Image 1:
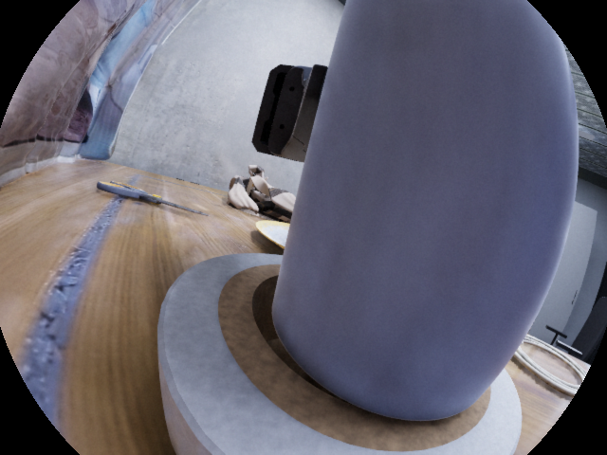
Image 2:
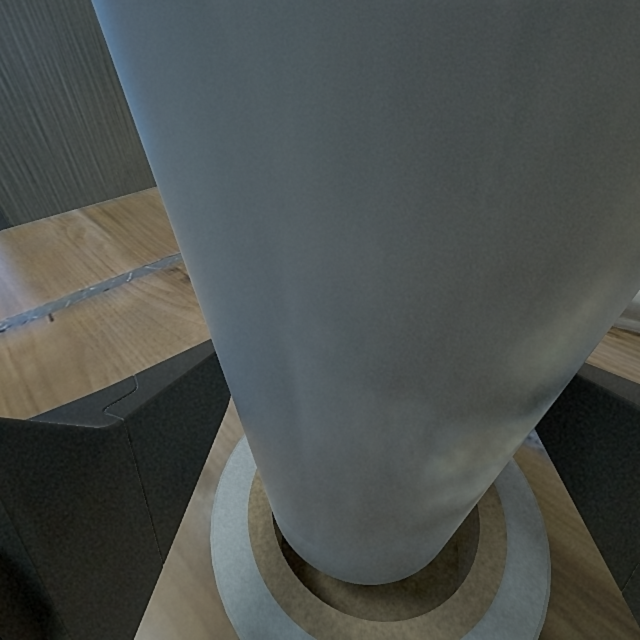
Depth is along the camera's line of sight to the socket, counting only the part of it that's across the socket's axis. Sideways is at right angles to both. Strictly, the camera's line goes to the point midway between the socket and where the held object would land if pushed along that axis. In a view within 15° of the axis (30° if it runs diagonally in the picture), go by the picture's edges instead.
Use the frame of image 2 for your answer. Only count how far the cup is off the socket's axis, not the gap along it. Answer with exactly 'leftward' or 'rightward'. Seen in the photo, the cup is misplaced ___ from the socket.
leftward
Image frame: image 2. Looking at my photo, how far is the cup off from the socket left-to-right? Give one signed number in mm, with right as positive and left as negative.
-5.2 mm
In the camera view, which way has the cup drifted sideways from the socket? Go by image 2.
To the left
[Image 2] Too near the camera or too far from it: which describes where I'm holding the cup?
Too far from it.
